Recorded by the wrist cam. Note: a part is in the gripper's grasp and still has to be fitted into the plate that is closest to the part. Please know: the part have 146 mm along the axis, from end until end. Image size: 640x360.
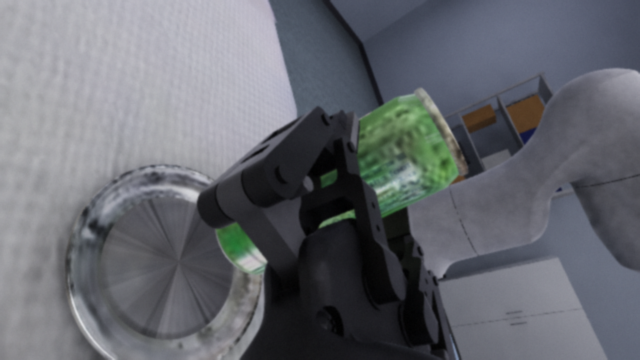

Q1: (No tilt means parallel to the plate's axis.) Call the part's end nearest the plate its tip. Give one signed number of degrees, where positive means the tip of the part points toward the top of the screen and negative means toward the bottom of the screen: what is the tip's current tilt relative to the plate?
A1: -5.4
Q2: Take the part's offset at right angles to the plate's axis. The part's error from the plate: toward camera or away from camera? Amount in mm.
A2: Away from camera, 22 mm.
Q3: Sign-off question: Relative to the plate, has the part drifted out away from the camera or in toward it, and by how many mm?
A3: Out away from the camera, 22 mm
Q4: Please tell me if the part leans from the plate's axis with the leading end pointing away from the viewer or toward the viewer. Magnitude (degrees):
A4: 8.5° toward
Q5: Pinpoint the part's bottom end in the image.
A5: [241, 237]
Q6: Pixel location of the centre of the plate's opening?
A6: [190, 257]
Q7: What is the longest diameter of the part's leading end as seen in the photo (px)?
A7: 73
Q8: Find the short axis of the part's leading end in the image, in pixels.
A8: 45
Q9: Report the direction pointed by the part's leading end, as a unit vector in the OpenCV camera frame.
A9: [-0.83, 0.46, 0.31]
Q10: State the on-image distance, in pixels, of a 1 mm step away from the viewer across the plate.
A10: 1.3
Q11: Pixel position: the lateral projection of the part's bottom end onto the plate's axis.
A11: [218, 246]
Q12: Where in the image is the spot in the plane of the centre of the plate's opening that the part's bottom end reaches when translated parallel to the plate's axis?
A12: [215, 247]
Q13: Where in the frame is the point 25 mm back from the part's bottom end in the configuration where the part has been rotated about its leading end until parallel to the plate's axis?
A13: [268, 226]
